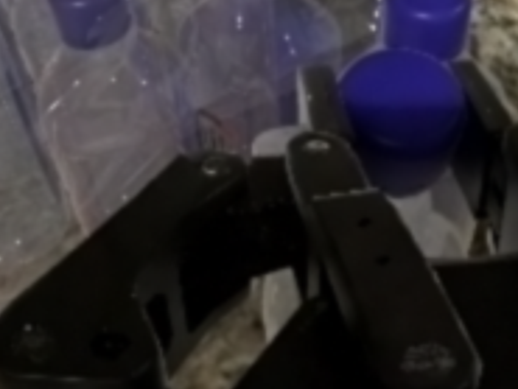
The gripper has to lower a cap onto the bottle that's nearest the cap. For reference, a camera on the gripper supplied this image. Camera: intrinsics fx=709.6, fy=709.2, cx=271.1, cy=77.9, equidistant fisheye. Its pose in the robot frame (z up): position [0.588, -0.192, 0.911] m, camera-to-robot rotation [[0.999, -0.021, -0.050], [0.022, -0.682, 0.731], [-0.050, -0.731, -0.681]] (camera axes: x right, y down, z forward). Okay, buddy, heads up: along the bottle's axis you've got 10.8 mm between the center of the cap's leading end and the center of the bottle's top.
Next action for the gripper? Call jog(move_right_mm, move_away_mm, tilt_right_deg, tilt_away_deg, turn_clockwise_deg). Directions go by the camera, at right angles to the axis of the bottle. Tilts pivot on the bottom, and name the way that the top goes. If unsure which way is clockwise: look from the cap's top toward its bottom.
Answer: jog(-0.2, -5.3, -5, 9, 0)
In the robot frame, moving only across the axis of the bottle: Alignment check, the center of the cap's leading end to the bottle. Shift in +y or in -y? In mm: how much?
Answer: 5.2 mm -y
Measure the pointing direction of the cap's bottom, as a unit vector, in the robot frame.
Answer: [-0.06, 0.17, -0.98]
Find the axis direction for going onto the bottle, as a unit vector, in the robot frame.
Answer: [0.00, 0.00, -1.00]
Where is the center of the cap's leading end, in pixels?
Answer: (390, 144)
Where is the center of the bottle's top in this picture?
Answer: (384, 190)
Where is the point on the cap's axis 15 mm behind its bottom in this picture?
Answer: (400, 108)
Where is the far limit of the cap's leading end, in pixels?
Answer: (396, 95)
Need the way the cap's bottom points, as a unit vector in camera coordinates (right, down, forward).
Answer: [0.00, 0.61, 0.80]
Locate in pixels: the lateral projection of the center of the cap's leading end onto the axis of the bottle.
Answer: (388, 161)
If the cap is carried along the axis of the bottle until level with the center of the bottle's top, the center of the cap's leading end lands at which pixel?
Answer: (387, 173)
